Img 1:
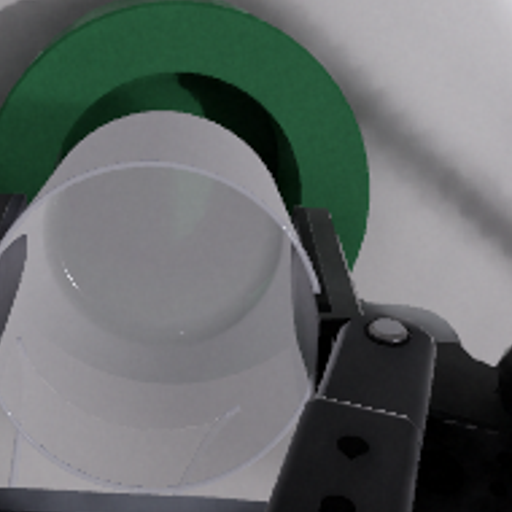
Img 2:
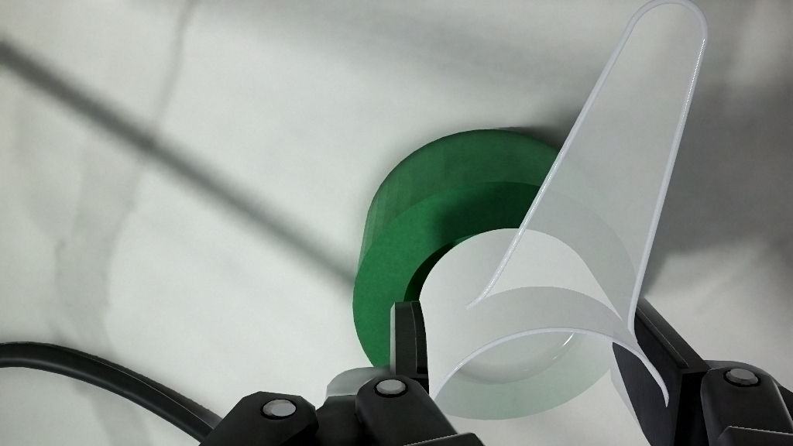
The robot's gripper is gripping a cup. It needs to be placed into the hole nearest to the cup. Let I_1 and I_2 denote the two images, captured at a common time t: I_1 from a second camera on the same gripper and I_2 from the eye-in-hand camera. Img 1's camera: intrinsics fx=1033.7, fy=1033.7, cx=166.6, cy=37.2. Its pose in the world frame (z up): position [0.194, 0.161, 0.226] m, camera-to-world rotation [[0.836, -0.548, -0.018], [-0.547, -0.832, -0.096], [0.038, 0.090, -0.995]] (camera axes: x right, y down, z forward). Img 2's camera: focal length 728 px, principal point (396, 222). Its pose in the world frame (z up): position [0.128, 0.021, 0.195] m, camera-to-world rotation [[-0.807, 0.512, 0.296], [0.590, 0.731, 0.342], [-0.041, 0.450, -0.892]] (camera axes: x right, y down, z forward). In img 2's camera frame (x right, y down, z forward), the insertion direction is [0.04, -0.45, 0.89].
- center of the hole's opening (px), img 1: (176, 196)
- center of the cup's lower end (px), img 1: (163, 225)
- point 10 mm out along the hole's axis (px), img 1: (179, 210)
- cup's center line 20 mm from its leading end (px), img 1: (158, 262)
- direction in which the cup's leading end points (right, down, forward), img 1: [0.03, -0.12, 0.99]
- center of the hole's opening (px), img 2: (493, 312)
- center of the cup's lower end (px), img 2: (505, 303)
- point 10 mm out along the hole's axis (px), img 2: (496, 335)
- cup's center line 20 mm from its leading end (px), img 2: (519, 349)
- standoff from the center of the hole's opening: 3.0 mm
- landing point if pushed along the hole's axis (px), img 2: (503, 296)
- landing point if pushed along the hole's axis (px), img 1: (162, 221)
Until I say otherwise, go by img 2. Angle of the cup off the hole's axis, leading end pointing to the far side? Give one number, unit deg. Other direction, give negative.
+1
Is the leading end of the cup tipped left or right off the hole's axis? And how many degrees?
4 degrees left
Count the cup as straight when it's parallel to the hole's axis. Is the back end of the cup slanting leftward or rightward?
It slants rightward.
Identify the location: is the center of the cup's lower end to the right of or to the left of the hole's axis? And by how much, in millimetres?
3.2 mm right
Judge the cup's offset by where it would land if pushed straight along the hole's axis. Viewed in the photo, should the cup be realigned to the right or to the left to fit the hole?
Left
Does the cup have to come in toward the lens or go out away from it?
out
